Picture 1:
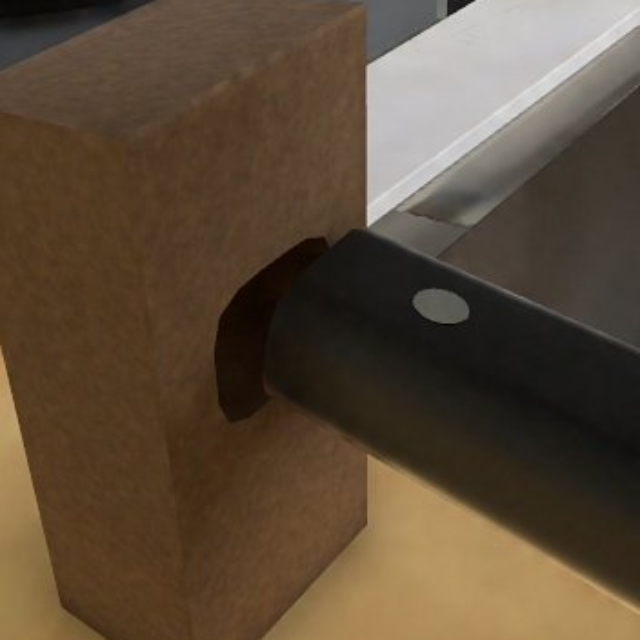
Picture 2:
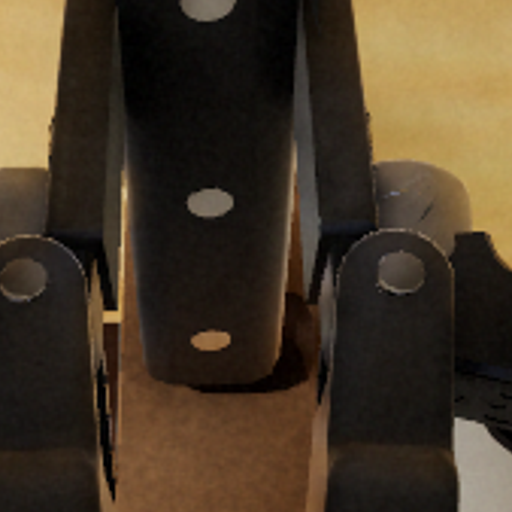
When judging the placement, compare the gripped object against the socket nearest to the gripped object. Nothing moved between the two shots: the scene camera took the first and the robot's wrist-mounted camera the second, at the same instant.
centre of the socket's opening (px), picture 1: (277, 327)
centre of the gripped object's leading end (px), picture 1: (311, 307)
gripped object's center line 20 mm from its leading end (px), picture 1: (440, 372)
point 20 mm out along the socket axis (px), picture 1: (407, 374)
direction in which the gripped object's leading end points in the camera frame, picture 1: [-0.70, -0.42, 0.57]
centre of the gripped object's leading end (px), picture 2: (210, 341)
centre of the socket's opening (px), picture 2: (242, 340)
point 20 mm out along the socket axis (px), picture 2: (244, 303)
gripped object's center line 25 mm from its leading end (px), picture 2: (208, 270)
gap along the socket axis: 1.5 mm
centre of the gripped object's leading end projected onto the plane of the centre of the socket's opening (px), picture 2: (210, 343)
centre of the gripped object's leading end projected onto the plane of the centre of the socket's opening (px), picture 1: (302, 304)
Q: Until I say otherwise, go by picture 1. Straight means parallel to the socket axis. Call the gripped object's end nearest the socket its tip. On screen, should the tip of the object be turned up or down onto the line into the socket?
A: down
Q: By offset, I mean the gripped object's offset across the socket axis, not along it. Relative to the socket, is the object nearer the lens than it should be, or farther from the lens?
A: Farther
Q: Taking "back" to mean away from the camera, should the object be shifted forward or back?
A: forward
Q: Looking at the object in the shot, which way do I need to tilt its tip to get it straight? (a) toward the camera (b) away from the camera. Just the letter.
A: b
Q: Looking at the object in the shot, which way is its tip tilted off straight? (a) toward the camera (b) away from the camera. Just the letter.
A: a
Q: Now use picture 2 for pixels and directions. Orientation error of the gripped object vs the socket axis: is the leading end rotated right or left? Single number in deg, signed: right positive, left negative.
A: 0
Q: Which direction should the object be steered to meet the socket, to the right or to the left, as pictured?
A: It should be steered to the right.
